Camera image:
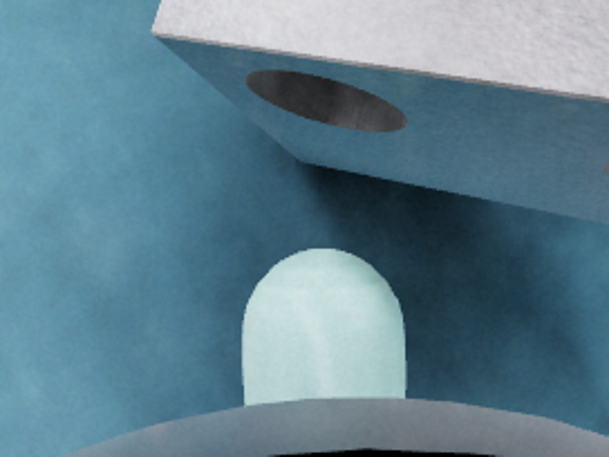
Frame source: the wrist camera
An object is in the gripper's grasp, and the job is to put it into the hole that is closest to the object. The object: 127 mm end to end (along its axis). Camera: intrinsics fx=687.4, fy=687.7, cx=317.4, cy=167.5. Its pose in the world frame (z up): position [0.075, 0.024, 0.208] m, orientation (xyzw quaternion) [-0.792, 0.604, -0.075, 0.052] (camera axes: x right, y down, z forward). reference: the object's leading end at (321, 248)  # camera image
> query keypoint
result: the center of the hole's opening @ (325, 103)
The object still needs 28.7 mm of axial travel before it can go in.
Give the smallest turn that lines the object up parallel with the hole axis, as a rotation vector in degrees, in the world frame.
[0, 5, -16]
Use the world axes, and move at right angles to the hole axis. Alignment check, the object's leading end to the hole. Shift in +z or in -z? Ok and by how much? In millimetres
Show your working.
Move right ≈ -6.8 mm, along [0.00, -1.00, 0.02]
Move away from the camera ≈ -2.2 mm, along [0.00, -0.02, -1.00]
z: -6.8 × 0.02 + -2.2 × -1.0 = 2.1 mm
=> 2.1 mm +z
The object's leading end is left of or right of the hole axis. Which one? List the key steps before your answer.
Leading end at (321, 248), hole at (325, 103)
Gap along the axis ≈ 28.7 mm
Pushed straight in, it lands at (356, 114)
Its miss has a component of 32.9 px right
Scale that way ≈ 4.83 px/mm
Offset = 32.9 / 4.83 = 6.8 mm
=> right
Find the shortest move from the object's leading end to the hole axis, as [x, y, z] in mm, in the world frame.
[0.0, 6.8, 2.0]
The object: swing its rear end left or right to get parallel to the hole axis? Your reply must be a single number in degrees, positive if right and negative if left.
-16
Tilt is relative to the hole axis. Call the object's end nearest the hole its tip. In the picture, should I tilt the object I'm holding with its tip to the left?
No
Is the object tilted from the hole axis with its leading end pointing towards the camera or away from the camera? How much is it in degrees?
6 degrees towards
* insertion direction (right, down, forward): [0.26, -0.95, 0.18]
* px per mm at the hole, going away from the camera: 1.3
